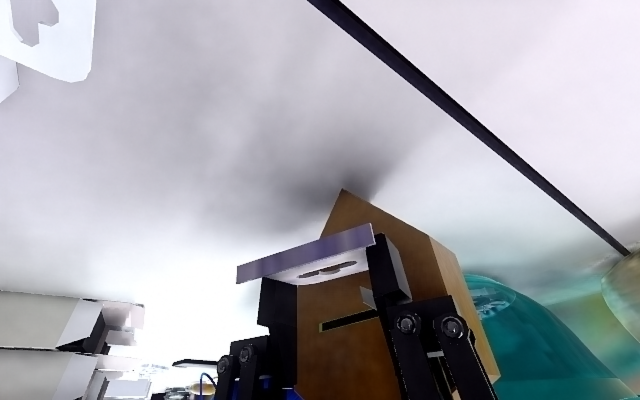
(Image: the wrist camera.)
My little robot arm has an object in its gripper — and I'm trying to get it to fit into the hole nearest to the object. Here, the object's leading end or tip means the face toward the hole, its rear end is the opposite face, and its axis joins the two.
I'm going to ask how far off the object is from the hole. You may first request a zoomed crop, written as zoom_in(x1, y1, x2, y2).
zoom_in(220, 140, 480, 400)
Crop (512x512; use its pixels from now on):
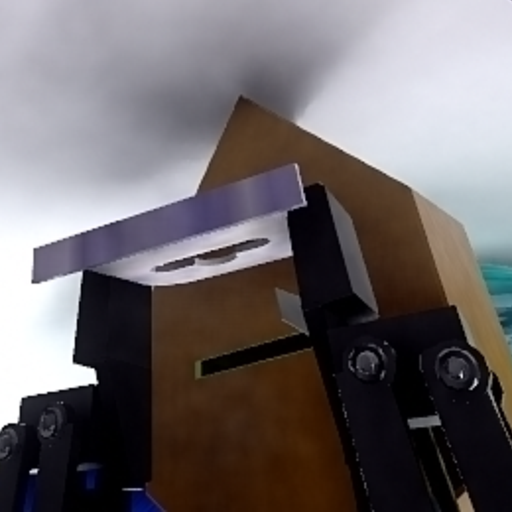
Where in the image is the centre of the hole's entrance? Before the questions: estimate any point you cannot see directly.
x=267, y=350
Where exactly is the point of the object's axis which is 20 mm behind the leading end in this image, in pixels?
x=191, y=245
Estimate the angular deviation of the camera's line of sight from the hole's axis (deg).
39.3°
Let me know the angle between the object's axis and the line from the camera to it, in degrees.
27.6°
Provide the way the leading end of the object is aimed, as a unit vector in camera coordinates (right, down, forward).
[0.49, 0.40, 0.77]
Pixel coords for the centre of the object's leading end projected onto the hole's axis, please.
x=213, y=336
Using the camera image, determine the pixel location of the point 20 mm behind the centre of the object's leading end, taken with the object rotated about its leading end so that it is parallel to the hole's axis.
x=169, y=239
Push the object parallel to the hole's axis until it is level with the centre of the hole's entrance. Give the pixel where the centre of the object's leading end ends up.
x=289, y=285
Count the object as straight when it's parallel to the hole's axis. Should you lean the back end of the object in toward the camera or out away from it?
away
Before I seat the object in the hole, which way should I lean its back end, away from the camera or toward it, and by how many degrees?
Away from the camera, by 16.7 degrees.
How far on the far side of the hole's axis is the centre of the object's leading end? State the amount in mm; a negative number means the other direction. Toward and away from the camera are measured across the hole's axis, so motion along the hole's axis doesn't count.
-2
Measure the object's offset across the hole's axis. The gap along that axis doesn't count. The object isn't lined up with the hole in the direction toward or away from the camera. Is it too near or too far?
Too near
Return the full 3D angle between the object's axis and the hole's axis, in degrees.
16.7°
